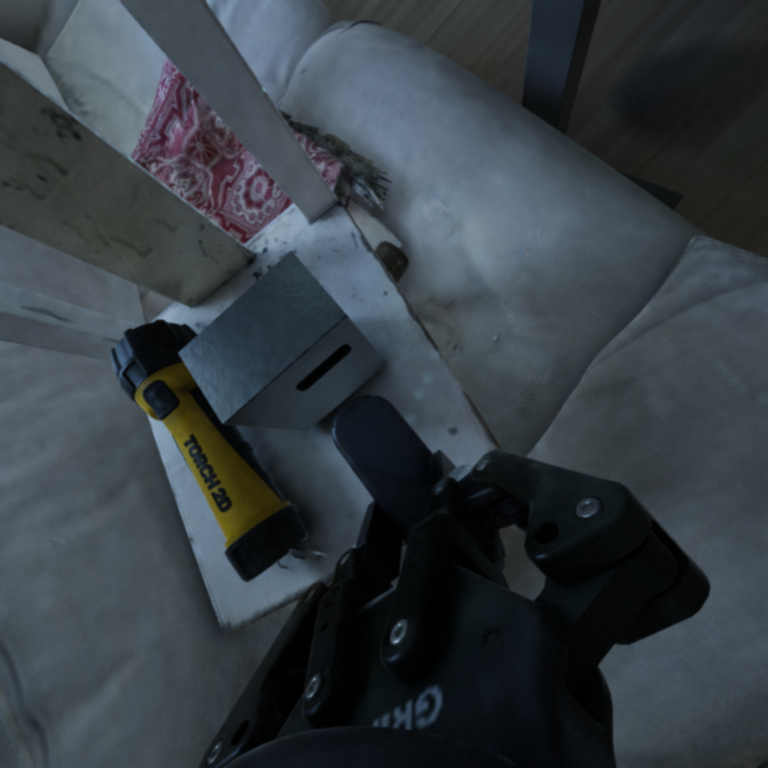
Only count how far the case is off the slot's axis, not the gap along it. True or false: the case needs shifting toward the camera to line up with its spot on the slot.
True

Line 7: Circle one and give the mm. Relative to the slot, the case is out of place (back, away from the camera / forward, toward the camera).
Back, away from the camera, 3.8 mm

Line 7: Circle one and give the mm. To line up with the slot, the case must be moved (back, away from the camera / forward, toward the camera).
Forward, toward the camera, 3.8 mm

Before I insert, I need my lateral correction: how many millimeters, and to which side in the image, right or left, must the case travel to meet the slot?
2.0 mm, right

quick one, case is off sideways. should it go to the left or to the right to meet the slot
to the right

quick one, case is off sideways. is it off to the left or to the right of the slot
to the left
